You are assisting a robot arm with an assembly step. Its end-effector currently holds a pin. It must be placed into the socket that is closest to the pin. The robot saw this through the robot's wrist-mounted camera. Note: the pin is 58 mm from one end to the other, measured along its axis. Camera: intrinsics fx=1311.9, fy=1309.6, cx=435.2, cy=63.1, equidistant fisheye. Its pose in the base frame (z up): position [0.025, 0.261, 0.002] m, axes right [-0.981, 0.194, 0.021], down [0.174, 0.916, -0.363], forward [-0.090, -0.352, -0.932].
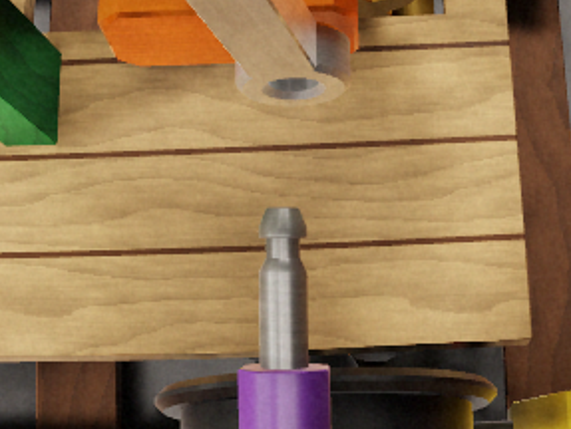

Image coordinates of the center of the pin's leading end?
(282, 207)
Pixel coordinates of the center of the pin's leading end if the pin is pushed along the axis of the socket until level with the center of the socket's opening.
(279, 79)
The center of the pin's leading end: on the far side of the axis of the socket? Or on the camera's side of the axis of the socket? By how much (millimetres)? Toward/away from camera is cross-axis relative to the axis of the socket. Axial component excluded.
Camera's side, 3.6 mm
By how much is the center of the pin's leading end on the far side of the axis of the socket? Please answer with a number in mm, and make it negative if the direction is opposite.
-3.6
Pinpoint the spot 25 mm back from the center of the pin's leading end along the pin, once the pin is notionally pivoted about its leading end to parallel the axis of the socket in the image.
(288, 410)
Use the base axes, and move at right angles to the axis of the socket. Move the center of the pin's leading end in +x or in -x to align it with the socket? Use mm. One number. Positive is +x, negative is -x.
-1.4
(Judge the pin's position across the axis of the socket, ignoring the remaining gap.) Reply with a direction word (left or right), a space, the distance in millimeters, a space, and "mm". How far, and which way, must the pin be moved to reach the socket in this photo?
right 1.7 mm
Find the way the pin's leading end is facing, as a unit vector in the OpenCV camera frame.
[-0.01, -0.99, 0.13]
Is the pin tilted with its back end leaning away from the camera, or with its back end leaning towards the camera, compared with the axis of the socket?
Away
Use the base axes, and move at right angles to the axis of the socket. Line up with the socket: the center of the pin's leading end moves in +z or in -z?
-z
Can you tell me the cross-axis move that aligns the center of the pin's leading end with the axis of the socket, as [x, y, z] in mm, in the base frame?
[-1.4, 0.1, -3.7]
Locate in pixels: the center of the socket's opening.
(293, 88)
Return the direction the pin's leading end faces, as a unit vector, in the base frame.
[-0.17, -0.96, 0.24]
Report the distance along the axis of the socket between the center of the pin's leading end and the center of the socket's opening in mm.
16.8 mm
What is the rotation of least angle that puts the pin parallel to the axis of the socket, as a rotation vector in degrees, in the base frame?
[13, -2, 2]
